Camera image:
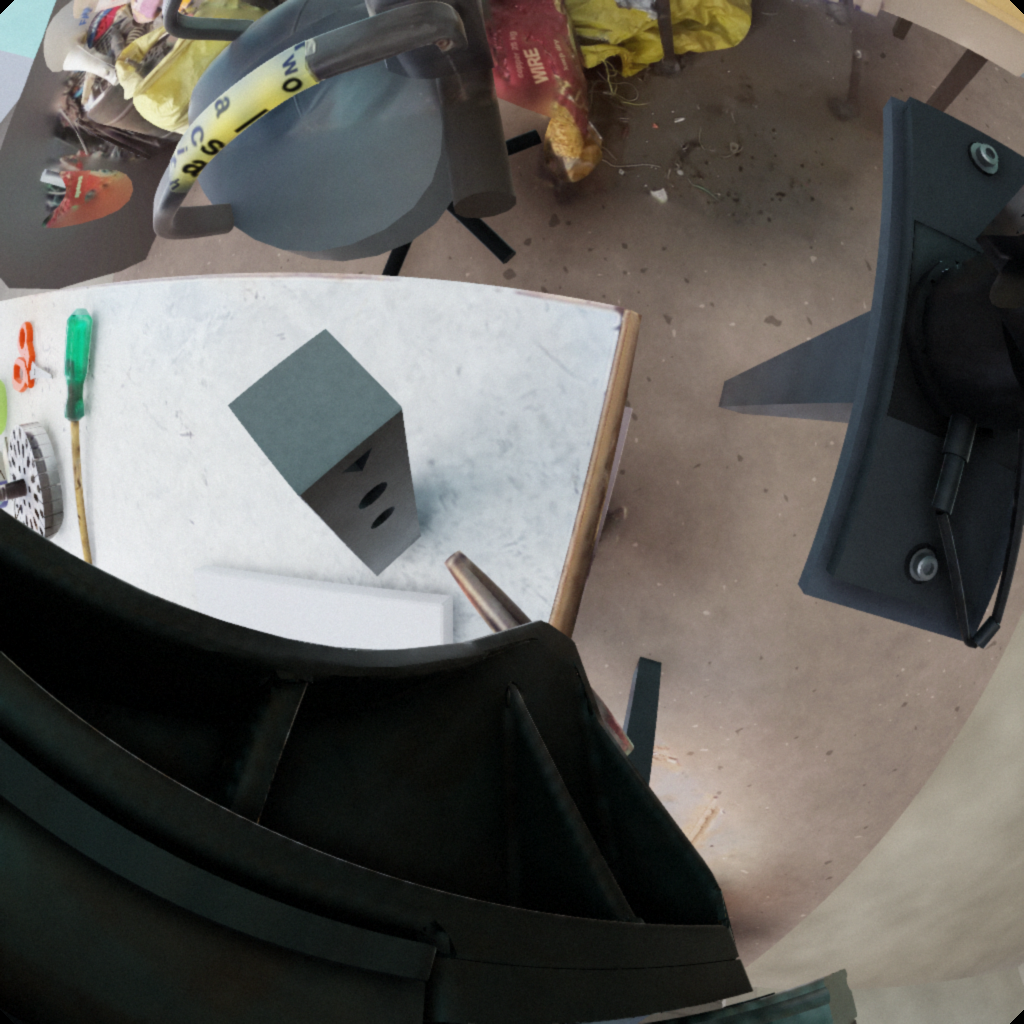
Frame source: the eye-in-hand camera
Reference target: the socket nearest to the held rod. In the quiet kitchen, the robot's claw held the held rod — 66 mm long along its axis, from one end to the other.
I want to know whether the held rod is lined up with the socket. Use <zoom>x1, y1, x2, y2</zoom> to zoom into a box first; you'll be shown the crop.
<zoom>290, 340, 580, 630</zoom>
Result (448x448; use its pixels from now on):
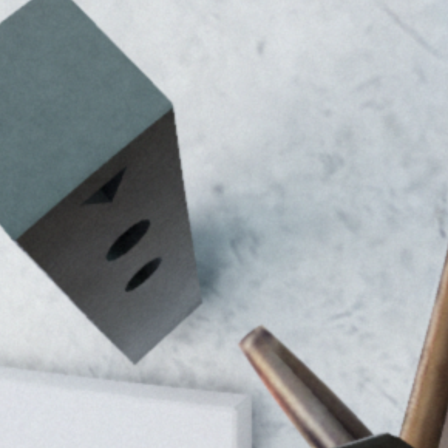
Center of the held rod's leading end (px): x=250, y=335
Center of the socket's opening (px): x=128, y=240
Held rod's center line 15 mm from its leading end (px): x=311, y=406
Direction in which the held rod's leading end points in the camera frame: [-0.66, -0.73, 0.17]
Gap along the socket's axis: 25.9 mm
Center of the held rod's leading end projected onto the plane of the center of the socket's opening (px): x=143, y=221
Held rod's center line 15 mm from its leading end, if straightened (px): x=315, y=403

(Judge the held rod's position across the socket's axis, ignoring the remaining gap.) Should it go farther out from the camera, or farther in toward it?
Farther out from the camera, 1.8 mm.

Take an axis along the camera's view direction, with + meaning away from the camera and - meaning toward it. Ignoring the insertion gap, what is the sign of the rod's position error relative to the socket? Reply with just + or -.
-

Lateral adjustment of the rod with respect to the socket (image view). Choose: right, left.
Left

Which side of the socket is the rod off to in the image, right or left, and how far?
Right, 4.0 mm

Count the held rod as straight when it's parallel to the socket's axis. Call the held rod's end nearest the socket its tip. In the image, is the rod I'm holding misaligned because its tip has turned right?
Yes

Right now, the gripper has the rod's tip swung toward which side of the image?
Right

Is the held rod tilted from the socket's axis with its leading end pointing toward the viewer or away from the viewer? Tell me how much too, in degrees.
4.9° away

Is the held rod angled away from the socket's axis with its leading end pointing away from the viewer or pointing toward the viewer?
Away
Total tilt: 6.0°
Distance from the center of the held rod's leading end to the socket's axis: 4.4 mm
